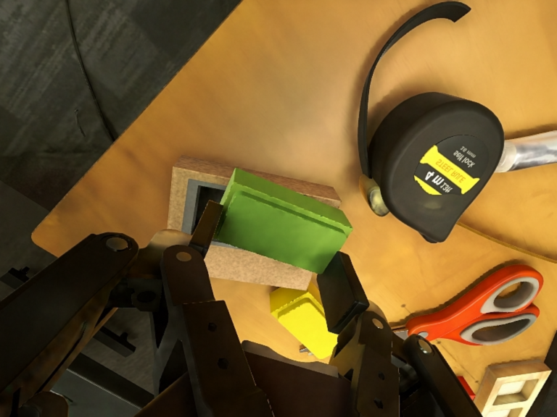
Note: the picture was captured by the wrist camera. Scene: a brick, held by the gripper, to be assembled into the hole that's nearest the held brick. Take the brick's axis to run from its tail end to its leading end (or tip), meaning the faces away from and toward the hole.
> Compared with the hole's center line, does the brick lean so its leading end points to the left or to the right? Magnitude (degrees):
left, 0.2°
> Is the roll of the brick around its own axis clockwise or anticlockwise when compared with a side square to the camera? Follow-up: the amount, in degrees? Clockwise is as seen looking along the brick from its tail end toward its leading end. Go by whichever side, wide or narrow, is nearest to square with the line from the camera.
clockwise, 33.5°
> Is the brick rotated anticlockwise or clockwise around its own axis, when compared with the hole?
clockwise
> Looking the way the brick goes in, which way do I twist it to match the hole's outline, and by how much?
Counterclockwise, 10.8°
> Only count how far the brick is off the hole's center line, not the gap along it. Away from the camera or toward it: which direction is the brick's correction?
Away from the camera.
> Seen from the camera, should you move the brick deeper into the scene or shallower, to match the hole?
Deeper
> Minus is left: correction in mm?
-14.9 mm
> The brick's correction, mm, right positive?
-14.9 mm
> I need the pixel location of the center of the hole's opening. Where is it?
(252, 223)
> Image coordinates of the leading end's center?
(279, 214)
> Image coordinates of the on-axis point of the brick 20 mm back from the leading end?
(282, 233)
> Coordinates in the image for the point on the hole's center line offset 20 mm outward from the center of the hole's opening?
(252, 243)
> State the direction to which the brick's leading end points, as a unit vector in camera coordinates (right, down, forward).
[-0.08, -0.46, 0.89]
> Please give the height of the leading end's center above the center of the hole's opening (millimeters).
2.8 mm
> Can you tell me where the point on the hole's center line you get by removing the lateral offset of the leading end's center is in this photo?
(252, 225)
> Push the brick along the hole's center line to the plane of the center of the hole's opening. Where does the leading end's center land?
(278, 211)
